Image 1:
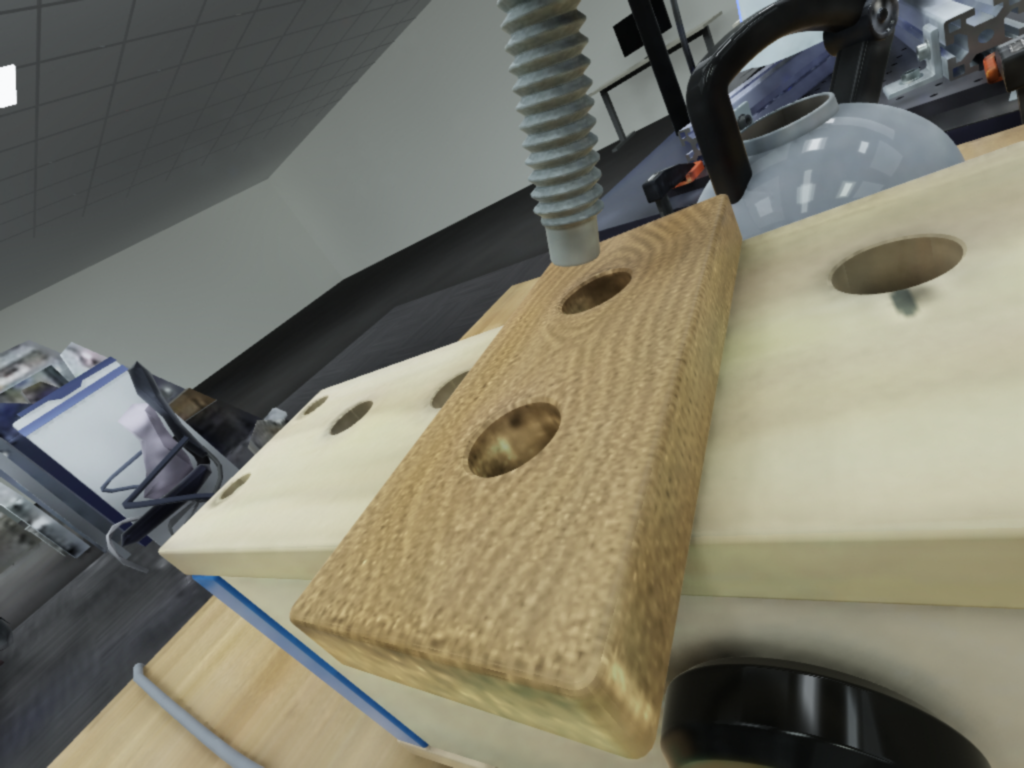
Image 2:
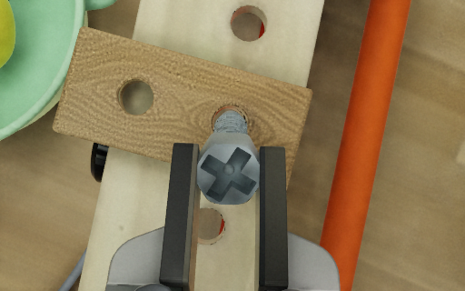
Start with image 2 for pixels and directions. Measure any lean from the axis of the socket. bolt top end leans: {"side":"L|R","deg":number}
{"side":"L","deg":1.6}
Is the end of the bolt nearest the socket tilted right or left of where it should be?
right
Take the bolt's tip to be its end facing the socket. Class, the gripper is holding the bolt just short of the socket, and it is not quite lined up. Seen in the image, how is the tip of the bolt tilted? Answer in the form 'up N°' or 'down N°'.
up 18.7°
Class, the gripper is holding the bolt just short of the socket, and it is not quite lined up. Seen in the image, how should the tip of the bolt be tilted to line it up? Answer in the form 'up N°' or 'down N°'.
down 18.7°
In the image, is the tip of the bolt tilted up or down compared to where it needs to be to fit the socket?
up
